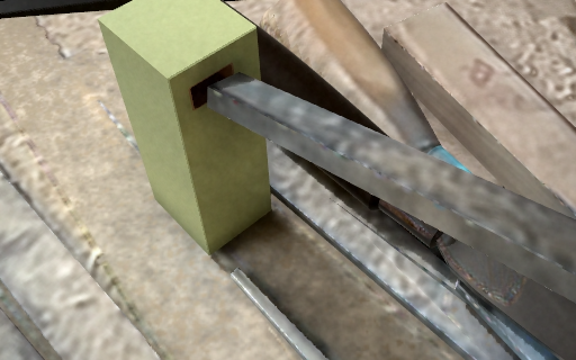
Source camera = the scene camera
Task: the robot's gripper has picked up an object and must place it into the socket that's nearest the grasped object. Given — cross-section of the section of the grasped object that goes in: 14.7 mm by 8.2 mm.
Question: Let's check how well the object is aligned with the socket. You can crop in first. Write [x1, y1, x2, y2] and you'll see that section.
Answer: [150, 30, 380, 260]
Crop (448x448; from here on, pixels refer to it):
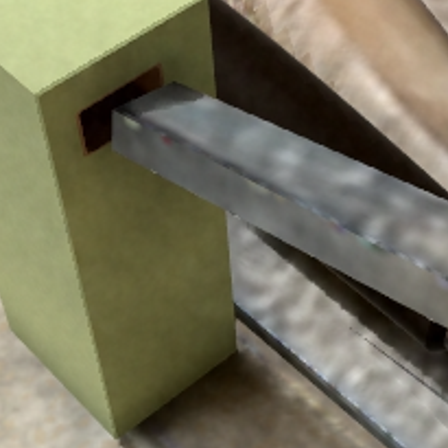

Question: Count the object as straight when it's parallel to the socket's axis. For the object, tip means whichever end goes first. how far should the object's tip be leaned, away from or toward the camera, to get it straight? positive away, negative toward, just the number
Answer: +4°

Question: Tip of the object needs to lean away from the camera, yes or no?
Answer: Yes
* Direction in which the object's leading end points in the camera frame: [-0.81, -0.43, 0.41]
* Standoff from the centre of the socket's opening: 2.3 mm
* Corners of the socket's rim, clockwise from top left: (78, 113), (158, 64), (163, 107), (87, 155)
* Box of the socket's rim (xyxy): [78, 64, 163, 155]
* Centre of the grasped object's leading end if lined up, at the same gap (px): (131, 117)
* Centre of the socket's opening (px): (122, 110)
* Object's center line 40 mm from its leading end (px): (351, 216)

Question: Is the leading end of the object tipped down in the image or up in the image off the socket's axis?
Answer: Down

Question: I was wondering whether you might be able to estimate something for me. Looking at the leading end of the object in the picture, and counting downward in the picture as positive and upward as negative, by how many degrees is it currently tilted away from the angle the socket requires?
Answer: +11°
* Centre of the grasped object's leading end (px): (140, 113)

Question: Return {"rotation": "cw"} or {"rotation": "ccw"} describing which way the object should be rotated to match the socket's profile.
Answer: {"rotation": "ccw"}

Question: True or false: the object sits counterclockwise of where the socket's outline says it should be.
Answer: False.

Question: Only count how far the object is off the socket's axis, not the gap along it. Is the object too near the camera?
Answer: No

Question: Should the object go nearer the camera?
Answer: Yes
